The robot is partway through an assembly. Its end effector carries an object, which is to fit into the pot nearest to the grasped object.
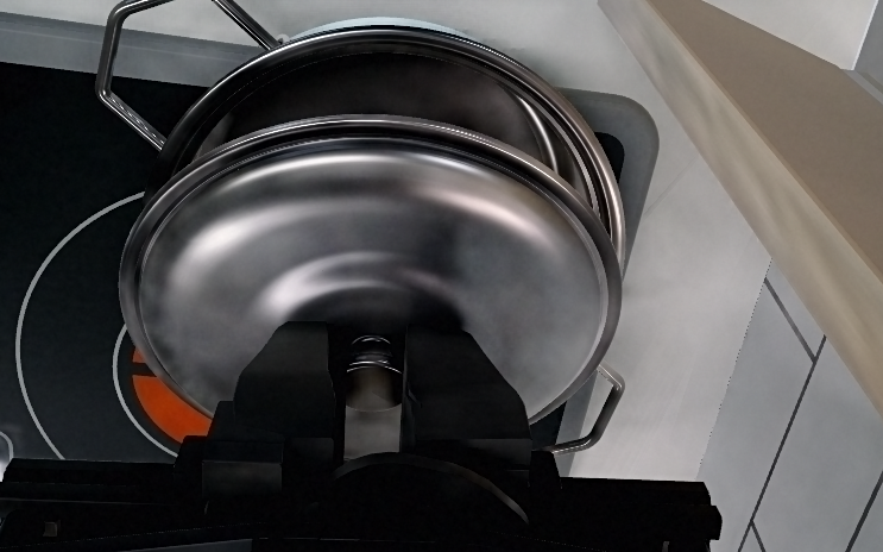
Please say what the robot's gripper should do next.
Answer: Tilt the object's rear end 16° toward the viewer, pivoting on its leading end. Move the object 2.3 mm to the right and 4.1 mm away from the viewer. Then push it straight in.
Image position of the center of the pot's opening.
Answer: [385, 265]
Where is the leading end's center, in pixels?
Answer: [373, 312]
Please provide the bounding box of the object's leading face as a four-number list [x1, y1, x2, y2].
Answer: [119, 111, 620, 456]
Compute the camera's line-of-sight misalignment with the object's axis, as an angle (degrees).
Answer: 47
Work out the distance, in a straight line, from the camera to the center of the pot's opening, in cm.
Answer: 21.9 cm
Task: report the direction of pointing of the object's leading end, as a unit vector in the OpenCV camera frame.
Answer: [-0.02, -0.72, 0.70]
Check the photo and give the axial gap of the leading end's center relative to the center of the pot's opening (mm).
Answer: 25.1
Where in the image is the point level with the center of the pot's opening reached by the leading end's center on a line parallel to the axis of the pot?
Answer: [373, 248]
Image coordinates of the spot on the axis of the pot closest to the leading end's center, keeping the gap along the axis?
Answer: [386, 331]
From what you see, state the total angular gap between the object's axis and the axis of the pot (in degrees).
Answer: 16
